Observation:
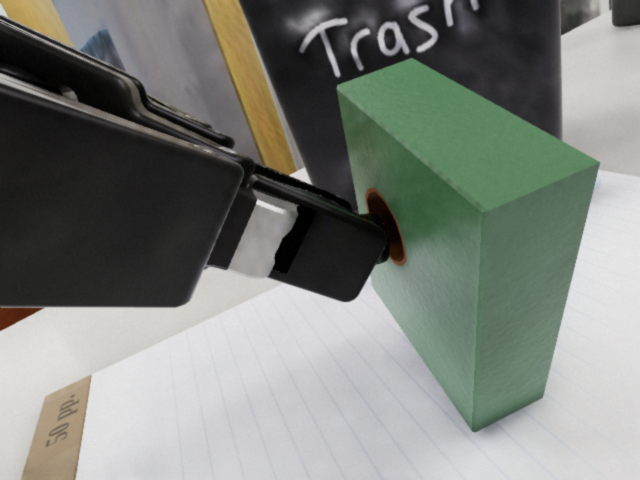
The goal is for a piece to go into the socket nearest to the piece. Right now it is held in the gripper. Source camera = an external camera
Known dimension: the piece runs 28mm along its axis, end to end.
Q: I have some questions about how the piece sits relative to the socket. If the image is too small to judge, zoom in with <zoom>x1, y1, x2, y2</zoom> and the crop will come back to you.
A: <zoom>300, 170, 440, 310</zoom>
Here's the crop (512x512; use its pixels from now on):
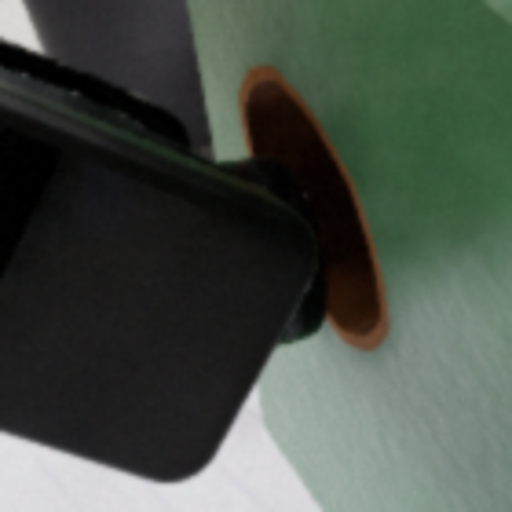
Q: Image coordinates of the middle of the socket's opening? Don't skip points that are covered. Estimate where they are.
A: (310, 209)
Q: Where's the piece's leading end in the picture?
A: (290, 245)
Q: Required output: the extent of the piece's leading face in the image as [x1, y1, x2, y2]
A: [252, 153, 331, 337]
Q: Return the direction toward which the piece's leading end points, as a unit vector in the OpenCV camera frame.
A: [0.95, -0.22, 0.23]
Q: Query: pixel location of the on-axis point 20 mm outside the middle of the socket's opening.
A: (78, 307)
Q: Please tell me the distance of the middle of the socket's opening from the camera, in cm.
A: 13.5 cm
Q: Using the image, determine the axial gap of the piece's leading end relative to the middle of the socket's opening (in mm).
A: 2.1
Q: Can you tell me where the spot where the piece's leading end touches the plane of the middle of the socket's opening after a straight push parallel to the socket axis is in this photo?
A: (314, 235)
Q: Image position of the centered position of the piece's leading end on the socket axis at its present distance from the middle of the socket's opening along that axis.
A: (285, 219)
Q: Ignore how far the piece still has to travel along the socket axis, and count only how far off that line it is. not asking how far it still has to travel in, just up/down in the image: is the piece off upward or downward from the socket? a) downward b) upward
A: a
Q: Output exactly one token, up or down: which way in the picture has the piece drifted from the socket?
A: down
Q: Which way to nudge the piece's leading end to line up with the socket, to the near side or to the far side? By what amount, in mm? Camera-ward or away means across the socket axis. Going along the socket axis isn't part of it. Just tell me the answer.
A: 1.8 mm to the near side
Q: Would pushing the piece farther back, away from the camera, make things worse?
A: Yes
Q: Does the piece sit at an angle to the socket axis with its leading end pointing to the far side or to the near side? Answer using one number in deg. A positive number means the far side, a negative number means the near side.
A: +5
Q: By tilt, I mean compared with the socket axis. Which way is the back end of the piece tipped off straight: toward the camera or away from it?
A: The back end is tipped toward the camera.
